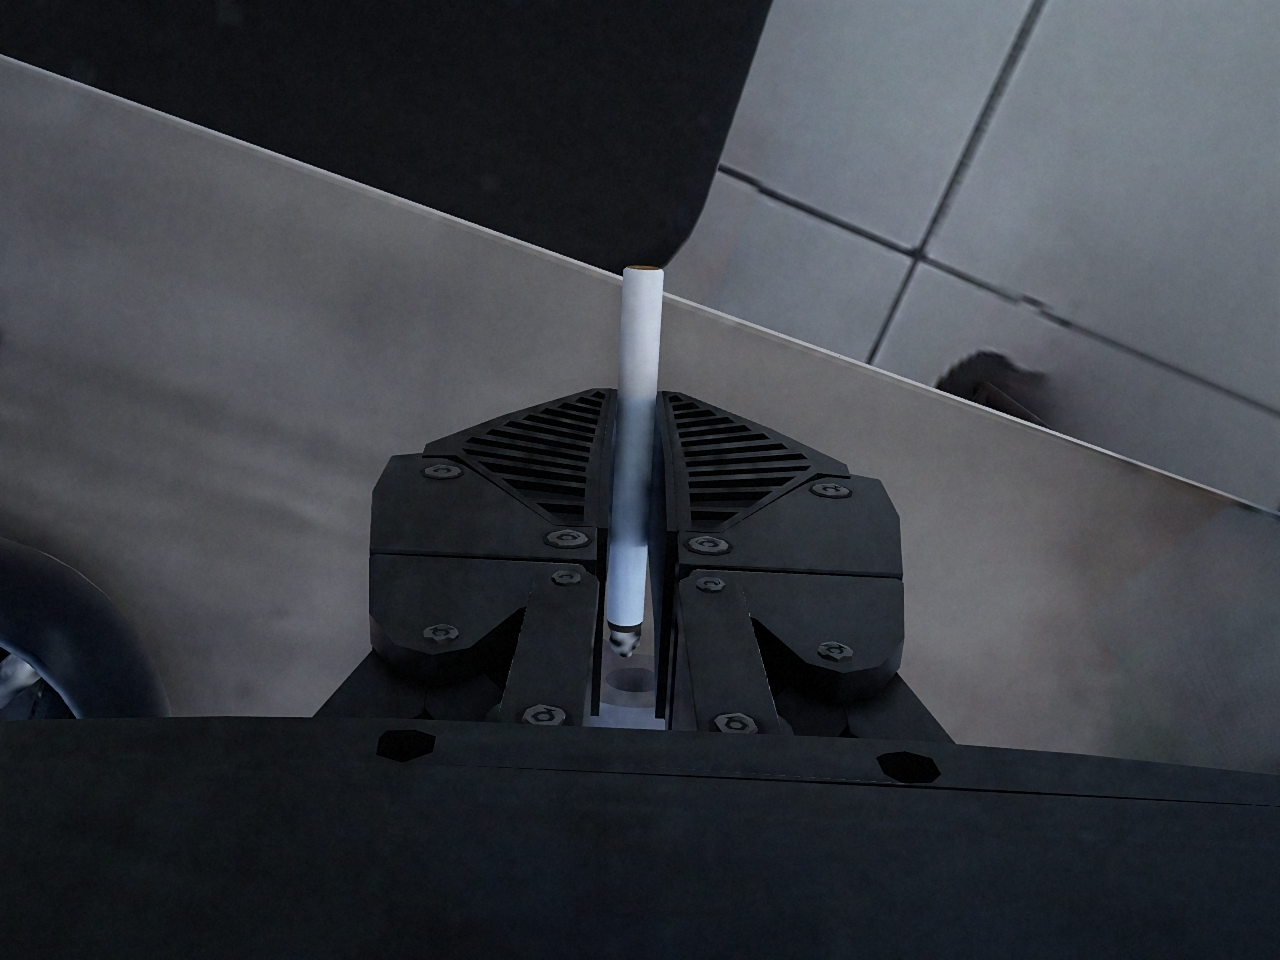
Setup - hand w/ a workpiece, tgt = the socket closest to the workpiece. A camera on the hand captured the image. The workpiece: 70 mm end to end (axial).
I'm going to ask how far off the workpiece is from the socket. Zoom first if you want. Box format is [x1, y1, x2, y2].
[500, 470, 780, 750]
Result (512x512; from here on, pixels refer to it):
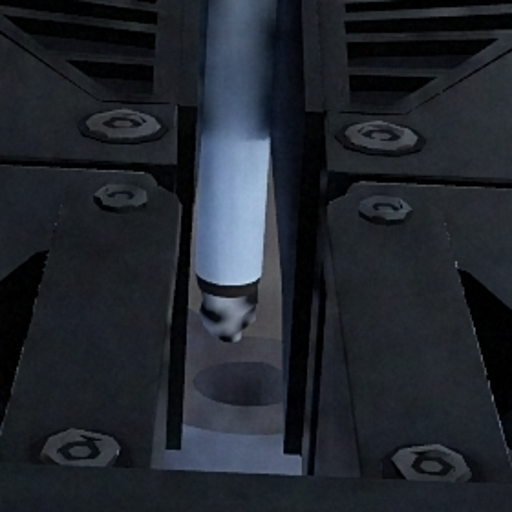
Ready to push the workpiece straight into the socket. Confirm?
Not yet. Swing the workpiece's rear end 4 degrees away from the viewer, pivoting on its leading end. Move the workpiece 2.4 mm to the right and 4.4 mm toward the viewer. Then push it straight in.
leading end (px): [224, 338]
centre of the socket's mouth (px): [246, 382]
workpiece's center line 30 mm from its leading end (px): [240, 54]
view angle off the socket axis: 66 degrees
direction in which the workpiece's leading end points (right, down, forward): [-0.05, 0.95, 0.31]
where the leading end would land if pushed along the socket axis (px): [223, 362]
